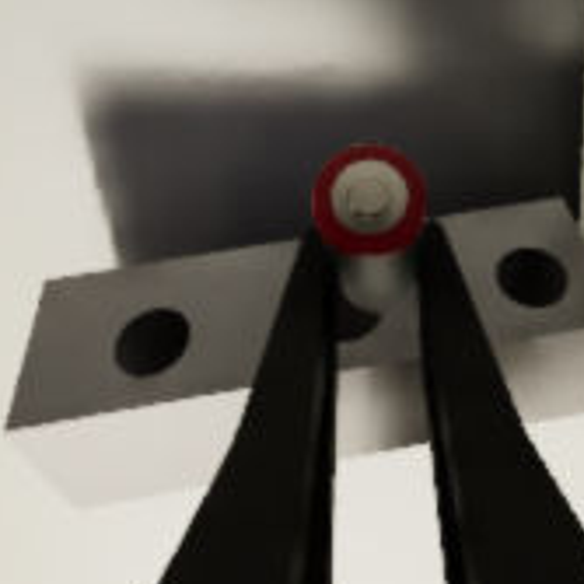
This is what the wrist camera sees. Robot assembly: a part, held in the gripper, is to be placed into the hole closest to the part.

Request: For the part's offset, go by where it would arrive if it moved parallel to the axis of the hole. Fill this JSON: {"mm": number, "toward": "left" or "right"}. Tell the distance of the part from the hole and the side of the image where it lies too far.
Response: {"mm": 6.9, "toward": "right"}
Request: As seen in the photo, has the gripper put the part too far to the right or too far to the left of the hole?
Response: It has put it too far to the right.
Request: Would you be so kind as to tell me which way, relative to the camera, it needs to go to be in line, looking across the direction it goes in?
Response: Away from the camera
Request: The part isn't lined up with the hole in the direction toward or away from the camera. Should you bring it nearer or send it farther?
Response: Farther
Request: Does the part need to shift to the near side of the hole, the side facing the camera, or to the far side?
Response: far
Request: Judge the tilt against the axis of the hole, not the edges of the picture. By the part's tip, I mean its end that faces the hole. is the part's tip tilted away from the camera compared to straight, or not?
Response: yes
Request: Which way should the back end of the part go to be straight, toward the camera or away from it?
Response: Away from the camera, by 24°.
